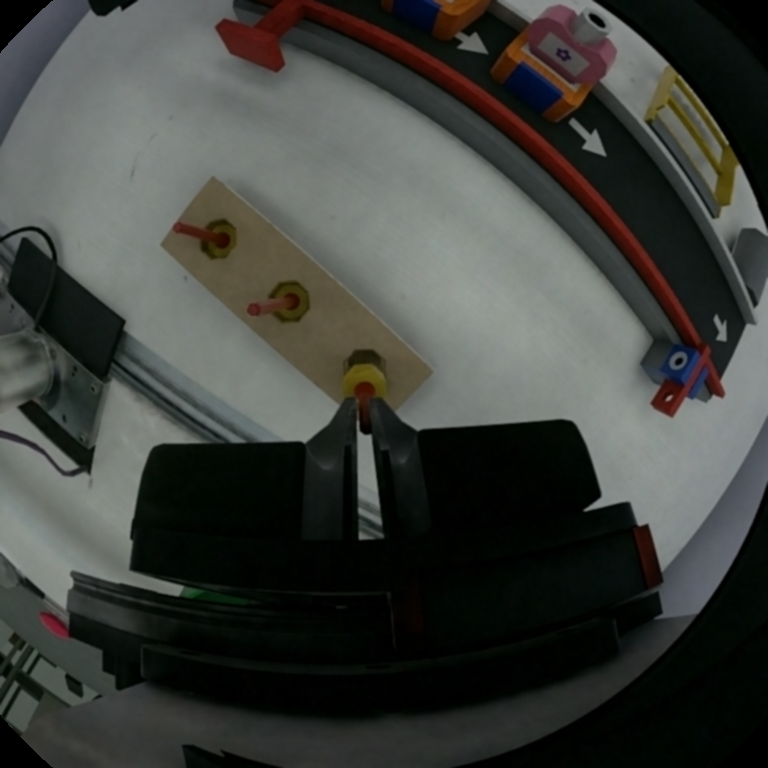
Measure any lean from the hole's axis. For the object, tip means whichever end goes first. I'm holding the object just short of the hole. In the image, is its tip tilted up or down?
Up
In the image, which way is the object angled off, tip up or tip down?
Tip up
